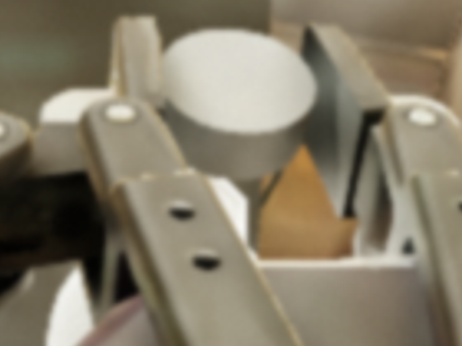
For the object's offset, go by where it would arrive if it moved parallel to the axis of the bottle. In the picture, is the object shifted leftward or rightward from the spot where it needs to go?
It's shifted rightward.
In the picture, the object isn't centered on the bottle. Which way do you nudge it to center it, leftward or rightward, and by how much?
Leftward, 4.1 mm
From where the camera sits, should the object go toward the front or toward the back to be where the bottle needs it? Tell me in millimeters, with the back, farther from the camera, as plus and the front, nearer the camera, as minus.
-6.4 mm
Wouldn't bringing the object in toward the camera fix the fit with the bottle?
Yes
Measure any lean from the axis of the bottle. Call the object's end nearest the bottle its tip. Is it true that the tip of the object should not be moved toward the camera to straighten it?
Yes
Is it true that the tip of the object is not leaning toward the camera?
No
